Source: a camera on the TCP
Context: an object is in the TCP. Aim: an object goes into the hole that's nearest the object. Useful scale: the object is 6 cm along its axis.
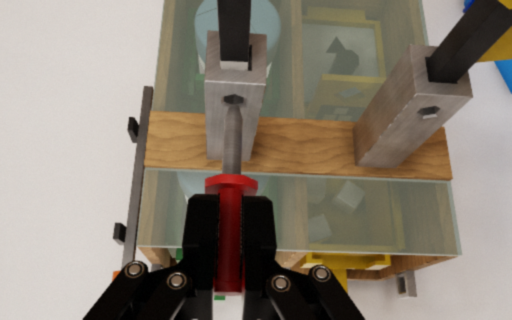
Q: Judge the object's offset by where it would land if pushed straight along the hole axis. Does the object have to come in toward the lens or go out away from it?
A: out

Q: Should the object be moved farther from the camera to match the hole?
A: Yes
